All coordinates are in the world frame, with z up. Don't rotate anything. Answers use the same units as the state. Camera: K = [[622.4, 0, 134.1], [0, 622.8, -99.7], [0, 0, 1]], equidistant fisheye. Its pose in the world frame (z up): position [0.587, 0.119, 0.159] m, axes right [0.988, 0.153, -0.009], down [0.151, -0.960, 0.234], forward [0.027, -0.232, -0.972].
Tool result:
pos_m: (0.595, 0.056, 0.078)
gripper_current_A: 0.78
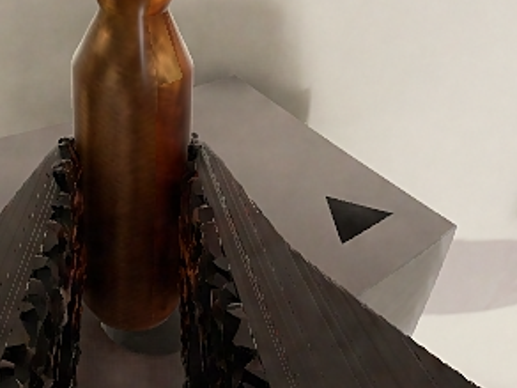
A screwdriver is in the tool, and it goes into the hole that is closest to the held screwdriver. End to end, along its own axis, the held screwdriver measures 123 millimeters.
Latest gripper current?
0.78 A
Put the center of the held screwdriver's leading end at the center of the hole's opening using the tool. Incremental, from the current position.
(0.004, -0.003, 0.000)
